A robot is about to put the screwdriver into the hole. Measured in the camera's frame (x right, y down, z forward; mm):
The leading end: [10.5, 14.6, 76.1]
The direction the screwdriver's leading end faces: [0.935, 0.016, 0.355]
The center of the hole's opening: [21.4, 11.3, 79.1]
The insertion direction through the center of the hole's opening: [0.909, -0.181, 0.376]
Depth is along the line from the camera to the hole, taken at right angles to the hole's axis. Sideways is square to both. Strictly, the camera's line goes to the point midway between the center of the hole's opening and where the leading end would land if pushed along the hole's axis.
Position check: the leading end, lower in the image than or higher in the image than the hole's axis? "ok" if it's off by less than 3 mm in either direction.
ok
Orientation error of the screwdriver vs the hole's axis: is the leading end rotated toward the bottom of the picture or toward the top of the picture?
Down
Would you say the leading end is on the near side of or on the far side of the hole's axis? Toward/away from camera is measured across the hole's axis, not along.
Far side
